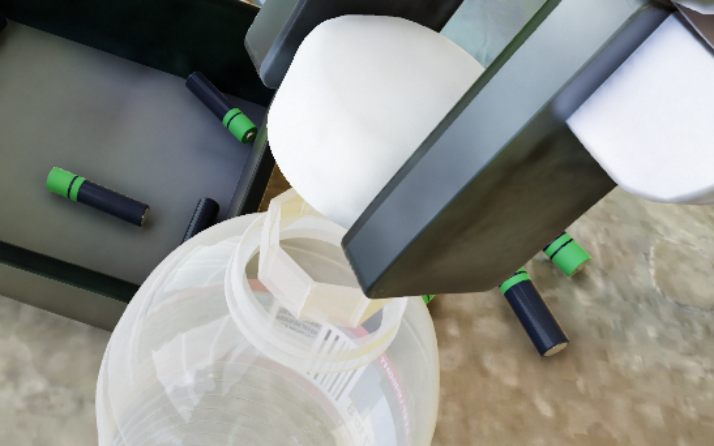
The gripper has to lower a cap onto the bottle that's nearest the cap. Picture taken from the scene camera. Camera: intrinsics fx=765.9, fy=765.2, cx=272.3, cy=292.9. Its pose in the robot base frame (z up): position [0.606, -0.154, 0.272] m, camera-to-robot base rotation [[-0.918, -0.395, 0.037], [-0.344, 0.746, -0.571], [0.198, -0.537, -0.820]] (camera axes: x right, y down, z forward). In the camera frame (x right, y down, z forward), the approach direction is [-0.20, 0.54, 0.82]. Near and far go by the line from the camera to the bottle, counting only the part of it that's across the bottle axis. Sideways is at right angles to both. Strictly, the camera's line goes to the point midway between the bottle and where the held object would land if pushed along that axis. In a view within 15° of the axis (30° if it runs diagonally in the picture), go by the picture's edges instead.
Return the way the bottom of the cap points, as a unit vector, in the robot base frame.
[0.11, 0.07, -0.99]
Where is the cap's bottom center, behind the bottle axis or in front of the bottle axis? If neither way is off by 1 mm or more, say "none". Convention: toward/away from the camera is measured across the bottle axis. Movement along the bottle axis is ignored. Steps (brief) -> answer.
Bottom at (373, 155), bottle at (340, 234)
Gap along the axis ≈ 17.6 mm
Pushed straight on, it lands at (334, 243)
Its miss has a component of 9.9 px toward the viewer
Scale that way ≈ 5.54 px/mm
Offset = 9.9 / 5.54 = 1.8 mm
Final answer: in front
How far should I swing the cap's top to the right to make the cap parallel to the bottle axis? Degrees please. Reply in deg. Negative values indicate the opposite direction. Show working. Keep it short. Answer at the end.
Bottom at (373, 155)
10 mm back along its center line: (413, 92)
If it were straight, that would be at (402, 92)
The difference has a component of 10.3 px to the right
At about 9.27 px/mm, that's 10.3 / 9.27 = 1.1 mm
Its top leans asin(1.1 / 10) = 6° that way, so its bottom points to the left
Final answer: -6
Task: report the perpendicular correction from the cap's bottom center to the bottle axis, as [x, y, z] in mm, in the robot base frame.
[-0.3, -1.8, 0.0]
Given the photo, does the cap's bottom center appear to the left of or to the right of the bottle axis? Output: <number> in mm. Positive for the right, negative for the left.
-0.3
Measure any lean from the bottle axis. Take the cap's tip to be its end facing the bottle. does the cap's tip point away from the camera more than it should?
no
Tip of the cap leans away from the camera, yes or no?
No
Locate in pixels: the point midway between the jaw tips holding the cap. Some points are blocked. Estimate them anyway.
(363, 164)
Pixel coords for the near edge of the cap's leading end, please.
(341, 228)
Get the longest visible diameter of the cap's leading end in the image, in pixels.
227 px
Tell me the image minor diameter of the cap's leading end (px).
144 px
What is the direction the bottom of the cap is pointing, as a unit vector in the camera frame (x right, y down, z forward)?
[-0.32, 0.54, 0.78]
